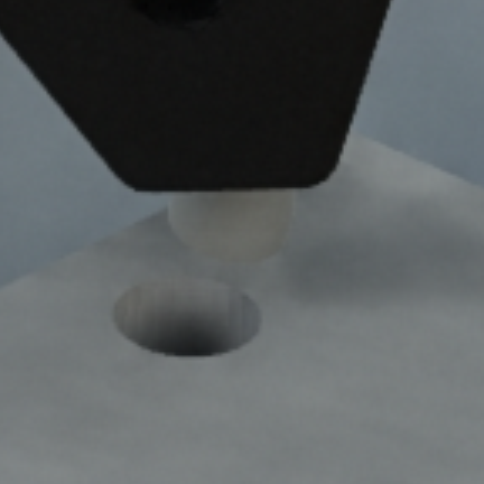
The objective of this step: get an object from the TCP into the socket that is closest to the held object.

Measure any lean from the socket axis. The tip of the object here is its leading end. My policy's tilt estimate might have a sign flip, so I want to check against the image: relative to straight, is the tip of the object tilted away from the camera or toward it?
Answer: The tip is tilted away from the camera.
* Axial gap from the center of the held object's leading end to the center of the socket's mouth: 5.4 mm
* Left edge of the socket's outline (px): (112, 311)
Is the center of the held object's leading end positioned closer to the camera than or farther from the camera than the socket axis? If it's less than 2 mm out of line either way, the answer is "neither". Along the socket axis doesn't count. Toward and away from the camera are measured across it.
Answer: Farther
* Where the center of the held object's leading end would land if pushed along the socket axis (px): (224, 286)
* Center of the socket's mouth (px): (187, 315)
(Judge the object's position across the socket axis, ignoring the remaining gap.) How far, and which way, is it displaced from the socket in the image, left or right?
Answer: 2.5 mm right
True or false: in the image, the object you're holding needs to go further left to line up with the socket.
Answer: True
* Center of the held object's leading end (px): (228, 221)
